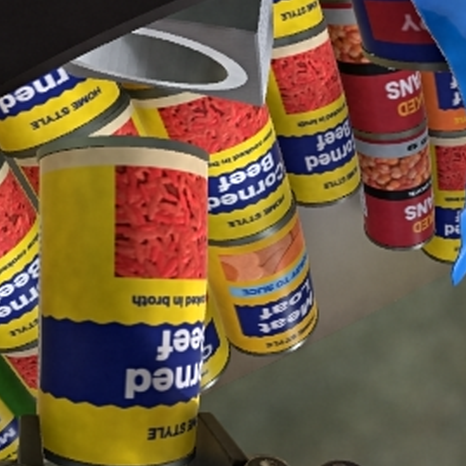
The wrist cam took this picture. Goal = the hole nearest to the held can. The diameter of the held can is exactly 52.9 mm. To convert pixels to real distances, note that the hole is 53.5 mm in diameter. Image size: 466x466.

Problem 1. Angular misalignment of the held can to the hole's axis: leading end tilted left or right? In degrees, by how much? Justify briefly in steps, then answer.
Leading end at [123, 154]
50 mm back along its center line: [121, 315]
If it were straight, that would be at [92, 309]
The difference has a component of 28.9 px right
At about 3.17 px/mm, that's 28.9 / 3.17 = 9.1 mm
Its tail end leans asin(9.1 / 50) = 10° that way, so its leading end points left
=> 10° left

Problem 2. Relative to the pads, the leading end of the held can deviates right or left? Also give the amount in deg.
1° right

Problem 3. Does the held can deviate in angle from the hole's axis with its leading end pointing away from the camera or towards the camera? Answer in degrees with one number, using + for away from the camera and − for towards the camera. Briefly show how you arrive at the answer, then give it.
If it were straight, the held can would be seen about 86° from end-on
It's seen about 79° from end-on
Its tail end leans 86 - 79 = 7° towards the camera, so its leading end points away from the camera
=> 7
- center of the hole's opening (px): [141, 59]
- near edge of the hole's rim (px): [145, 34]
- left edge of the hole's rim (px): [55, 45]
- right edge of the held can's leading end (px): [208, 158]
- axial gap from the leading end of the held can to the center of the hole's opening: 31.6 mm
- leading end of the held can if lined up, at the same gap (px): [124, 155]
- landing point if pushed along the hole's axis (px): [140, 59]
